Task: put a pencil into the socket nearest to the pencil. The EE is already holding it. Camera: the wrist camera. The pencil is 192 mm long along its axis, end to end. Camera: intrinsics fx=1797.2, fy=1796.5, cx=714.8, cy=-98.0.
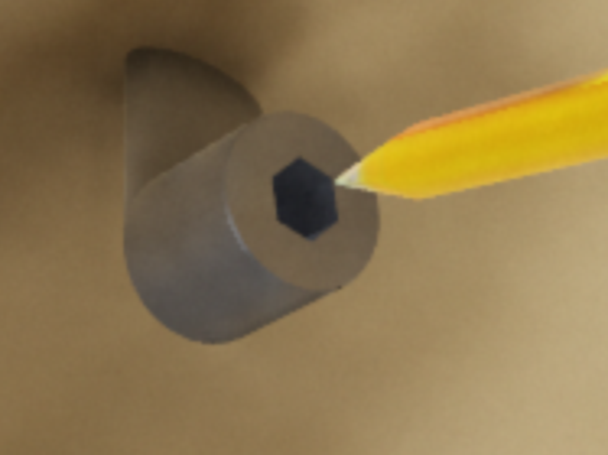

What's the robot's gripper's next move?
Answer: Tilt the pencil's back end 6.5° toward the top of the picture and 18.0° to the far side, pivoting on its leading end. Then push it straight in.
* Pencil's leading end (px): (337, 181)
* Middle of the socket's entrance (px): (305, 199)
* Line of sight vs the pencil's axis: 26.5°
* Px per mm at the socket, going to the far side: 6.6
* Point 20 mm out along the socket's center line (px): (417, 137)
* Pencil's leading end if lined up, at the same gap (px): (338, 181)
